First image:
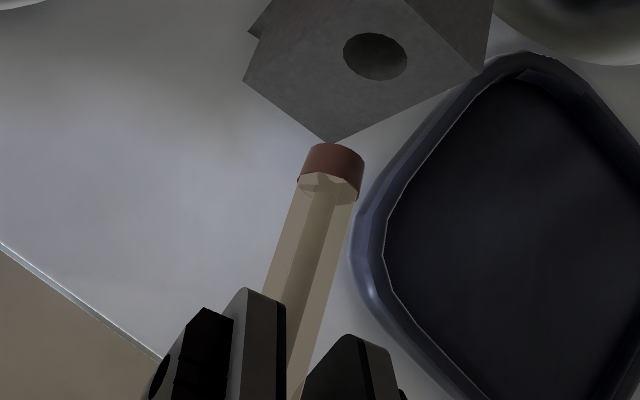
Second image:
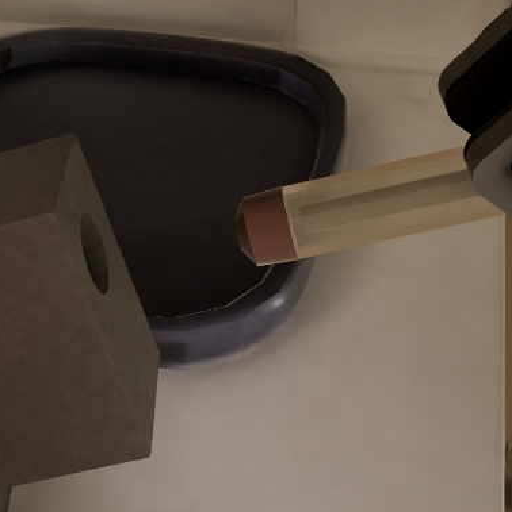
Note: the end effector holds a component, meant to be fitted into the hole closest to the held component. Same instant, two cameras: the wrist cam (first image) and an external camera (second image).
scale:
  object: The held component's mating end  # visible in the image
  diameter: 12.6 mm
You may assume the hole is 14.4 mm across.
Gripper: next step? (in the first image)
Swing the component's tail end 2 degrees towards the camera, pivoting on its leading end. Shift the component 1.8 mm right and 2.7 mm towards the camera. Then slide it straight in.
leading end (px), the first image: (338, 152)
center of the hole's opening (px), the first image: (374, 57)
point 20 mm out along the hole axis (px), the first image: (354, 128)
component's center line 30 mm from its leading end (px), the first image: (297, 286)
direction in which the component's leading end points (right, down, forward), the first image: [0.26, -0.85, 0.46]
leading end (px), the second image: (238, 234)
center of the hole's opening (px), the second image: (94, 253)
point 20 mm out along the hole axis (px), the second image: (205, 225)
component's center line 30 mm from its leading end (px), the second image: (414, 195)
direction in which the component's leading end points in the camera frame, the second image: [-0.96, 0.22, 0.17]
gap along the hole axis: 25.0 mm
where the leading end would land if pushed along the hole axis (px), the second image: (100, 268)
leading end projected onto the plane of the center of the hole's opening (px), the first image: (364, 63)
